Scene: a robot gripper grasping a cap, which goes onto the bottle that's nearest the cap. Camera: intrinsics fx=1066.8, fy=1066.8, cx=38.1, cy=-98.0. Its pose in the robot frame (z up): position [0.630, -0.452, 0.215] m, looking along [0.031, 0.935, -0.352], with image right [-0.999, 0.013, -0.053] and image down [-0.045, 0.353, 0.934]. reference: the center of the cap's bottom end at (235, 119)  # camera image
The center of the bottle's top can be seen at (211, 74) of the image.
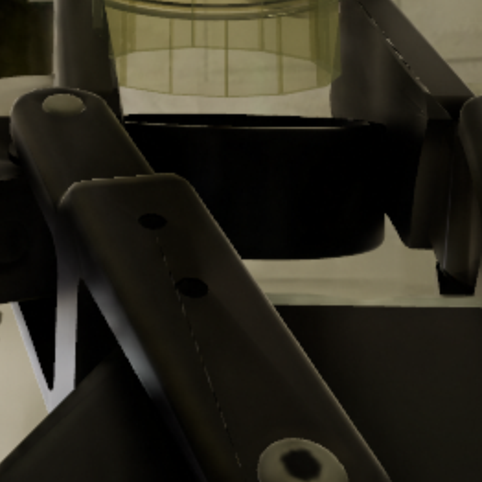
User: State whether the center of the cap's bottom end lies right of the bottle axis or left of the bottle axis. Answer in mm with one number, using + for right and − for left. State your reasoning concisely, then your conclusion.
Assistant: Leading end at (235, 119), bottle at (211, 74)
Gap along the axis ≈ 5.3 mm
Pushed straight on, it lands at (235, 82)
Its miss has a component of 23.9 px right
Scale that way ≈ 7.17 px/mm
Offset = 23.9 / 7.17 = 3.3 mm
Final answer: 3.3
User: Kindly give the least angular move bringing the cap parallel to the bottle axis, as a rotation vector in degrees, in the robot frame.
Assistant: [12, 2, 0]
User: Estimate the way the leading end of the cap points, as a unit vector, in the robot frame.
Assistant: [0.03, -0.21, -0.98]
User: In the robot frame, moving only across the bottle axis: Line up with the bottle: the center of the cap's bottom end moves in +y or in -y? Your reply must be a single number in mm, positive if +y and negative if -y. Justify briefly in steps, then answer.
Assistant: Move right ≈ -3.3 mm, along [-0.99, -0.15, 0.00]
Move away from the camera ≈ -4.6 mm, along [-0.15, 0.99, 0.00]
y: -3.3 × -0.15 + -4.6 × 0.99 = -4.1 mm
Final answer: -4.1
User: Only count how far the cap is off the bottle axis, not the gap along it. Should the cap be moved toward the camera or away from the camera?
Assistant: toward the camera
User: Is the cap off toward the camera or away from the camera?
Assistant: away from the camera
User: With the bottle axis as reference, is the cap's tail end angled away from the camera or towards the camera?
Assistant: away
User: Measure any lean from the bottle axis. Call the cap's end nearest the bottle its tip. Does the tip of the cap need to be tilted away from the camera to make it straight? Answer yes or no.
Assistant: yes
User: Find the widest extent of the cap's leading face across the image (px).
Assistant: 293 px
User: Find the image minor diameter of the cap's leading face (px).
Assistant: 15 px
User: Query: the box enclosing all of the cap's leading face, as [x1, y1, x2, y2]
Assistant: [92, 111, 385, 128]
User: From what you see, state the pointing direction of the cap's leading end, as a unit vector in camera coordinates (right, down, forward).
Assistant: [0.02, -0.99, 0.15]
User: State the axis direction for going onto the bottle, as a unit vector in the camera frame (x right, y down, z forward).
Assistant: [0.05, -0.93, 0.35]
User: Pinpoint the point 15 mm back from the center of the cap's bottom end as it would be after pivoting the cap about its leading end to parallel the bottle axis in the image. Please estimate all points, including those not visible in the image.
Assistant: (236, 229)
